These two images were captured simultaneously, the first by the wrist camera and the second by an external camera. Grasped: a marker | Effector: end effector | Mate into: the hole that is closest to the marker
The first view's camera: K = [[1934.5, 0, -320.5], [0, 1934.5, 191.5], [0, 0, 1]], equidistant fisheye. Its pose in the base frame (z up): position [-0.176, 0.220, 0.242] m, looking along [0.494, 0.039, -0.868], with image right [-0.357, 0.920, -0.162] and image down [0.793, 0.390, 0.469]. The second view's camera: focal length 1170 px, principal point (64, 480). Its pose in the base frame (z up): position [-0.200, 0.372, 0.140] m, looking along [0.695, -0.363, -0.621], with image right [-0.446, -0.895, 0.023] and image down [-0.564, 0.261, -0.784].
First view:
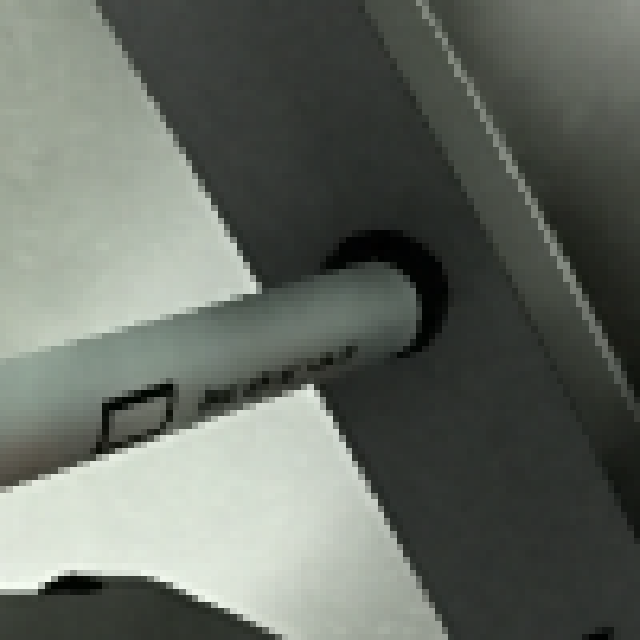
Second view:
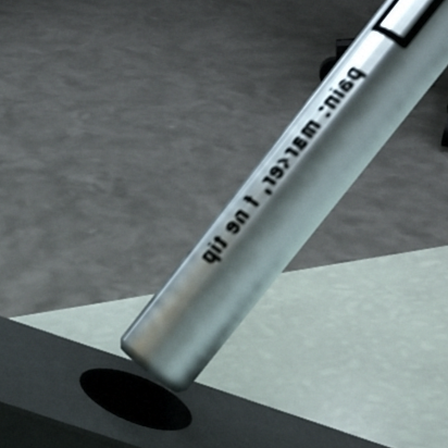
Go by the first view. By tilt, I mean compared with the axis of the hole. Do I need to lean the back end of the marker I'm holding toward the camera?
No.
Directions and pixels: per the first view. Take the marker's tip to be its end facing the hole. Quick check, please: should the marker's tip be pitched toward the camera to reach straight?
Yes
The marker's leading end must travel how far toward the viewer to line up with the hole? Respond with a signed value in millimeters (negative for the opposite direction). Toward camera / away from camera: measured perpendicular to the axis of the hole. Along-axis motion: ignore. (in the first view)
-0.5
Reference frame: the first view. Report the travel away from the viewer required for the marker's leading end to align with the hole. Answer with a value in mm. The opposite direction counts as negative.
0.5
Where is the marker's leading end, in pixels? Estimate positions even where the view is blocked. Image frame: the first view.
(381, 308)
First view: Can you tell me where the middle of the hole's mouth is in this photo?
(382, 296)
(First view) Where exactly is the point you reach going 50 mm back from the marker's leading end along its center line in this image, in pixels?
(114, 392)
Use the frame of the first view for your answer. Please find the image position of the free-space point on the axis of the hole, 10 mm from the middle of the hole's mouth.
(369, 329)
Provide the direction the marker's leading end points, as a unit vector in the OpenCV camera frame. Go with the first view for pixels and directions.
[0.76, -0.11, 0.64]
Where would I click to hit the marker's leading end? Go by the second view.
(148, 370)
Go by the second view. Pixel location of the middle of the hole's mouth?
(136, 398)
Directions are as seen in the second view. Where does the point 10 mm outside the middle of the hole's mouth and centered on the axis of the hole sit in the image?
(164, 330)
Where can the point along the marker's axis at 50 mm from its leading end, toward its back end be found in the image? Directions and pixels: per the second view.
(406, 43)
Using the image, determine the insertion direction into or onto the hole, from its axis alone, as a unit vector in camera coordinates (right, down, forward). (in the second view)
[-0.33, 0.83, 0.46]
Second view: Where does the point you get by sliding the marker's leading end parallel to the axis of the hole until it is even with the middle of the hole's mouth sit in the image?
(136, 400)
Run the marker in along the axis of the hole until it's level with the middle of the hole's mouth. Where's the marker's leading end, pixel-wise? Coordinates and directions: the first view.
(387, 293)
